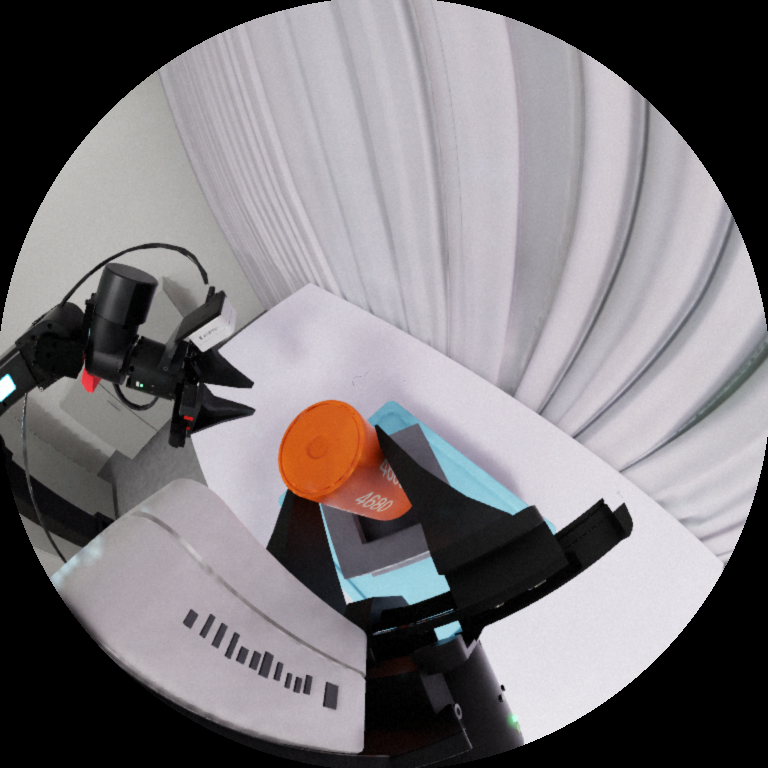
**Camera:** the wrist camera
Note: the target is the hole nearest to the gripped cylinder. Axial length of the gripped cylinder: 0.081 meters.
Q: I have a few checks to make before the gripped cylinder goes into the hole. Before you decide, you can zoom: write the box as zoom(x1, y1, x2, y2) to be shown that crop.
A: zoom(260, 420, 440, 600)
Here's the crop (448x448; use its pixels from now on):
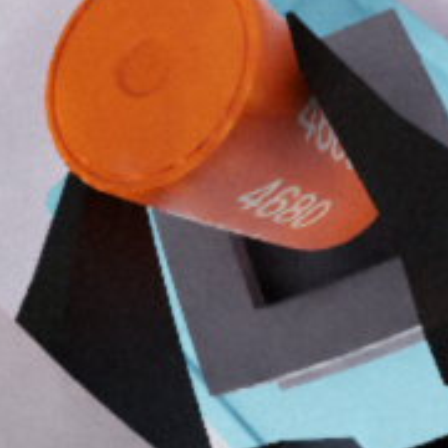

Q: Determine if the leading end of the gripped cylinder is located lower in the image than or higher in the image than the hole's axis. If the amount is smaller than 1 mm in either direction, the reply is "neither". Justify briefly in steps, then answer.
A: Leading end at [314, 167], hole at [308, 196]
Gap along the axis ≈ 4.7 mm
Pushed straight in, it lands at [317, 171]
Its miss has a component of 25.0 px up in the image
Scale that way ≈ 3.43 px/mm
Offset = 25.0 / 3.43 = 7.3 mm
So: higher

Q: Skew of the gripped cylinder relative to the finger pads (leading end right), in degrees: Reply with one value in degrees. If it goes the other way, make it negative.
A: 0

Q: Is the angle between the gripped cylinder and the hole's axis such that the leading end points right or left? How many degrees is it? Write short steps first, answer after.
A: Leading end at [314, 167]
50 mm back along its center line: [225, 116]
If it were straight, that would be at [272, 107]
The difference has a component of 47.8 px left
At about 4.67 px/mm, that's 47.8 / 4.67 = 10.2 mm
Its top leans asin(10.2 / 50) = 12° that way, so its leading end points right
So: right, 12°
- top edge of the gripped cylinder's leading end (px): [313, 88]
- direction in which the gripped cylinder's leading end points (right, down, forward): [0.38, 0.54, 0.76]
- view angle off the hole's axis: 16°
